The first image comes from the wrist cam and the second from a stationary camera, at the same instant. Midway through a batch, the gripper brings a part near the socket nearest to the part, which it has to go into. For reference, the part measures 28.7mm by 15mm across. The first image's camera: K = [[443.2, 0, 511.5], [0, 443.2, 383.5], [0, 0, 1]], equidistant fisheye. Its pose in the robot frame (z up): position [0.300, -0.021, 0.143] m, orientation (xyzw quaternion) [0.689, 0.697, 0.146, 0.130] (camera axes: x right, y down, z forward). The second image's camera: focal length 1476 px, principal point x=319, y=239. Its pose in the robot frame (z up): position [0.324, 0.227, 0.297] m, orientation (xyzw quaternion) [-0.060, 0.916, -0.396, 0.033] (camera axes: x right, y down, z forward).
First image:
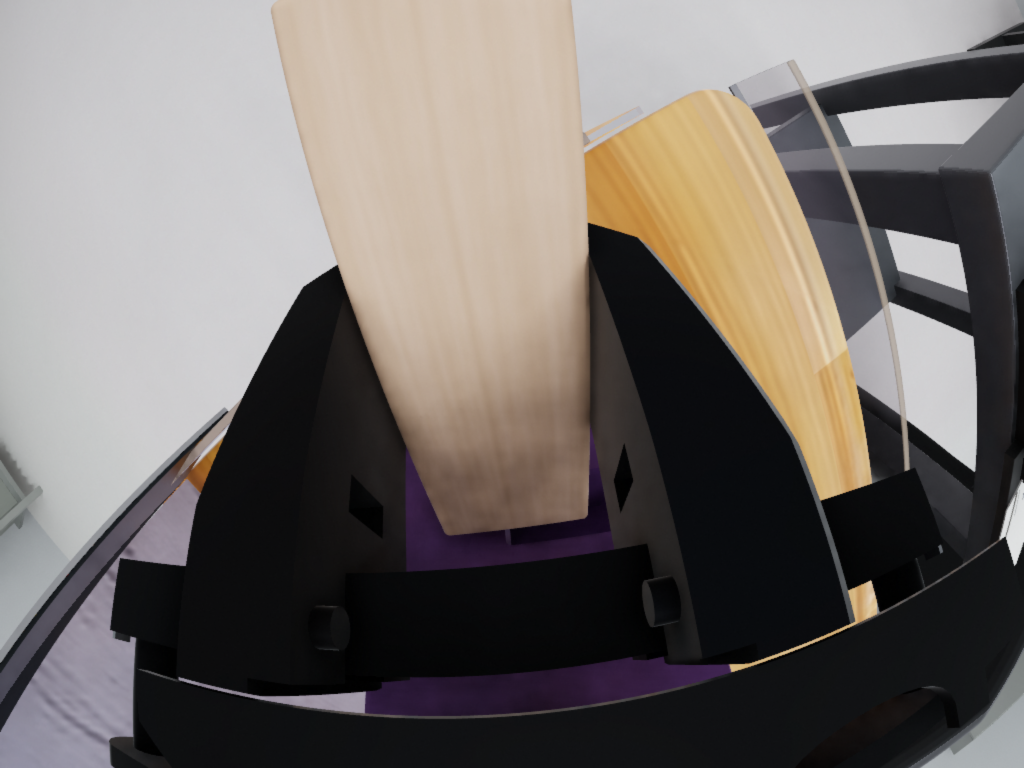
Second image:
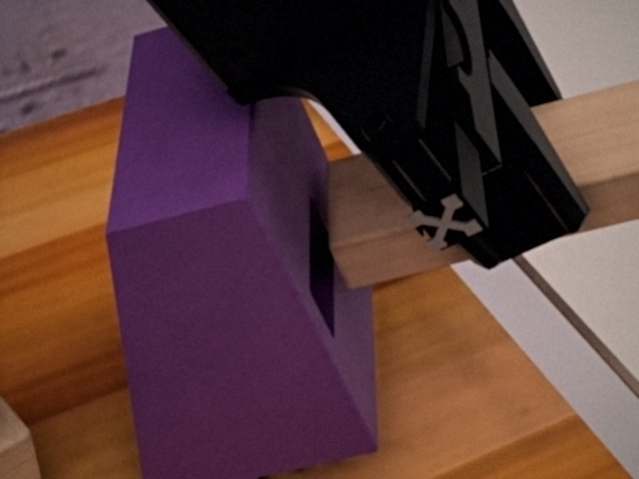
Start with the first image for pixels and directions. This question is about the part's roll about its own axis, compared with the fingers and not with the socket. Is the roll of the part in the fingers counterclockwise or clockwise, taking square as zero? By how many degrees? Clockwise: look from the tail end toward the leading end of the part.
0.6° counterclockwise
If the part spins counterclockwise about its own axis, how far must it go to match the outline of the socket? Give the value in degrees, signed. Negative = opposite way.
-0.1
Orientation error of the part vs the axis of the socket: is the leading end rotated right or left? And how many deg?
0.6° right
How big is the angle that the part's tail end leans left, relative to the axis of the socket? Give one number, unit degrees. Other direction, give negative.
0.6
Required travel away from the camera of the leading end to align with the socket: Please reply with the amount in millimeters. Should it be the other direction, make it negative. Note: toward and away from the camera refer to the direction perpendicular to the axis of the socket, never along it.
0.1
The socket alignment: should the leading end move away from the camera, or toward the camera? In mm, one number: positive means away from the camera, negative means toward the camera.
0.1
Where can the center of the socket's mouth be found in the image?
x=574, y=502
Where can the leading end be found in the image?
x=513, y=499
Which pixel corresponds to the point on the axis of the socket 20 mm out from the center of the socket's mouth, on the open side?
x=574, y=441
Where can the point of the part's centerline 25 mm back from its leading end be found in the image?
x=496, y=414
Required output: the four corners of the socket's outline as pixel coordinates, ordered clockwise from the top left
x=501, y=480, x=633, y=462, x=652, y=523, x=506, y=545
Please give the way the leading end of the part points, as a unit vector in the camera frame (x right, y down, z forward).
[0.11, 0.75, 0.65]
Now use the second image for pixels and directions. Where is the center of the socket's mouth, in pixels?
x=321, y=266
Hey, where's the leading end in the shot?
x=336, y=224
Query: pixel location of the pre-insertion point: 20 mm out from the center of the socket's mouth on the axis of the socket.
x=408, y=245
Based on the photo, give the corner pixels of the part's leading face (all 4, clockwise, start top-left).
x=325, y=159, x=345, y=204, x=348, y=292, x=327, y=246
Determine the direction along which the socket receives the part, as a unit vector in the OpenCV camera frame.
[-0.95, 0.24, 0.23]
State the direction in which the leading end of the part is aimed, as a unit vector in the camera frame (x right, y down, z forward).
[-0.95, 0.24, 0.22]
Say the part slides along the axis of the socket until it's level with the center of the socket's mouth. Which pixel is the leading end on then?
x=322, y=228
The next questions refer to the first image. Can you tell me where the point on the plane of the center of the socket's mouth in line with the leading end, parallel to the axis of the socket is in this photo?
x=515, y=508
